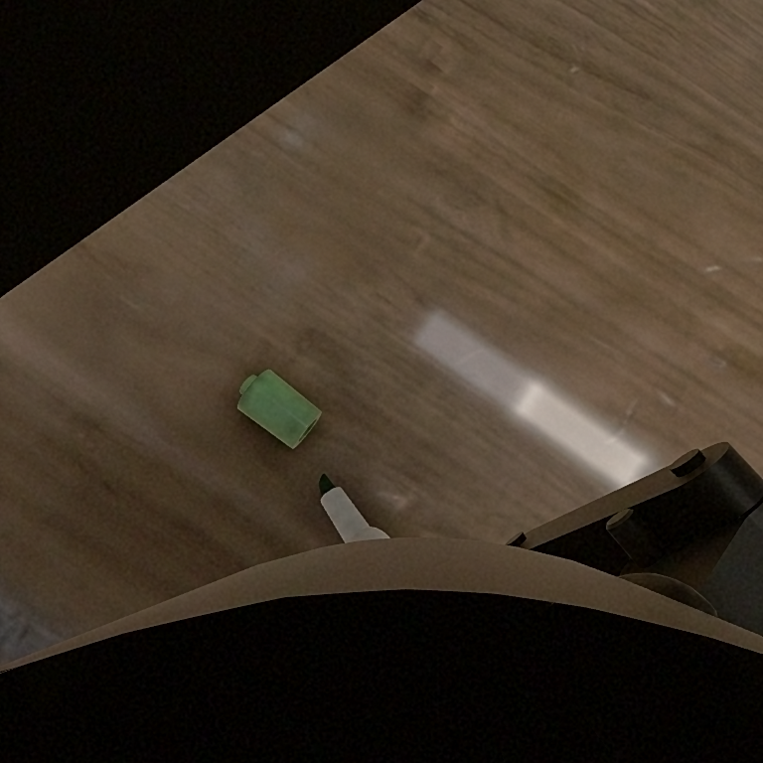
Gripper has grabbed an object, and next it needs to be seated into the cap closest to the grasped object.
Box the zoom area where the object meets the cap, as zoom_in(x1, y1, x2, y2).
zoom_in(240, 370, 440, 570)
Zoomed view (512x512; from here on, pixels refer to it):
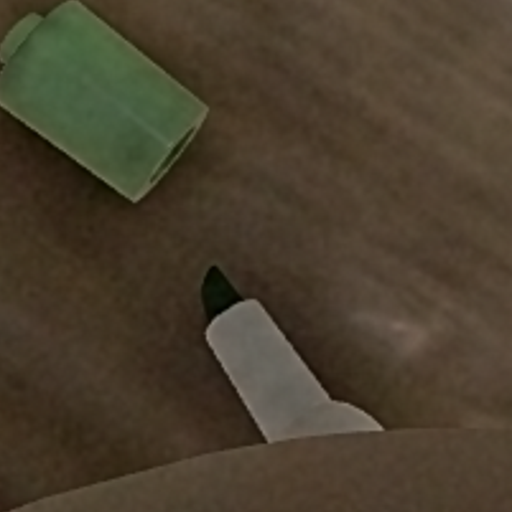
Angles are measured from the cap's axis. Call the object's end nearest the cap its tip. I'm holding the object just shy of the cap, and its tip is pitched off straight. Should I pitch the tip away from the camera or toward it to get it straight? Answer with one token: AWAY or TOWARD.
TOWARD
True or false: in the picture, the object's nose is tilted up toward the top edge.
True
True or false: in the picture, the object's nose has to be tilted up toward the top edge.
False
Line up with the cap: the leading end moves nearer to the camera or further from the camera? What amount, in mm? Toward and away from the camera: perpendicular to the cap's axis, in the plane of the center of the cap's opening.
Hard to tell from this view: probably between 4 mm nearer and 11 mm further. I'd look again from closer, or from another side.
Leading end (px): (206, 271)
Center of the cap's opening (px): (172, 155)
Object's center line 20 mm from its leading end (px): (292, 399)
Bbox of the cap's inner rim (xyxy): [149, 126, 195, 184]
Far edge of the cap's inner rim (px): (174, 158)
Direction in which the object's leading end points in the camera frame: [-0.57, -0.73, 0.37]
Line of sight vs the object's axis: 72°
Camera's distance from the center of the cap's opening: 18.1 cm
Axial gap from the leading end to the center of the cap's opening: 13 mm
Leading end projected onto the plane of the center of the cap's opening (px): (128, 210)
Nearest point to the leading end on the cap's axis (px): (250, 215)
